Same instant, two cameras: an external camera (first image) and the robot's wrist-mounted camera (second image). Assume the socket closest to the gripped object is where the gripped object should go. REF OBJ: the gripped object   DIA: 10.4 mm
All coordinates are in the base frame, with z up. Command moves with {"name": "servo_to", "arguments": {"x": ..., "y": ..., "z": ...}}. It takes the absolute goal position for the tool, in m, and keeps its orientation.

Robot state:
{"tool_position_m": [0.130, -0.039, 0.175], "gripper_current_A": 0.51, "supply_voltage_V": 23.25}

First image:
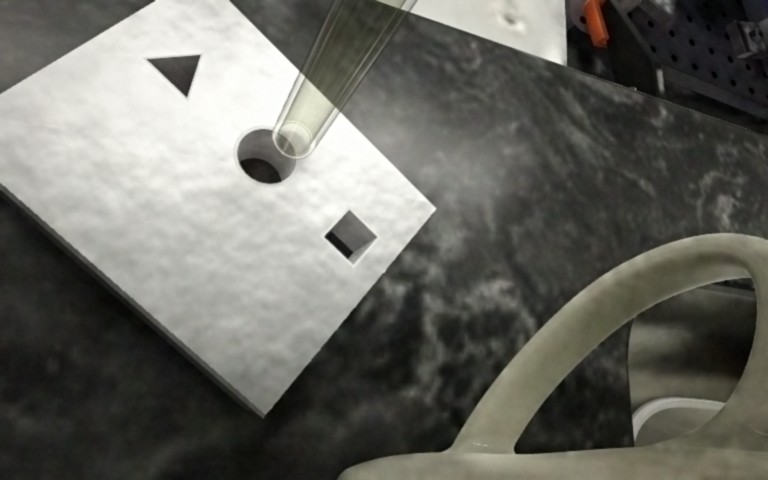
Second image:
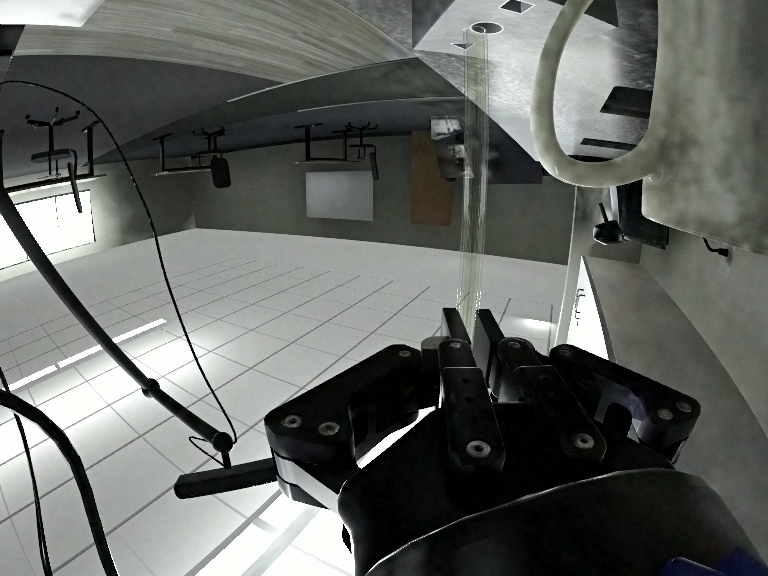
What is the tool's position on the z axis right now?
0.175

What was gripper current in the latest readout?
0.51 A
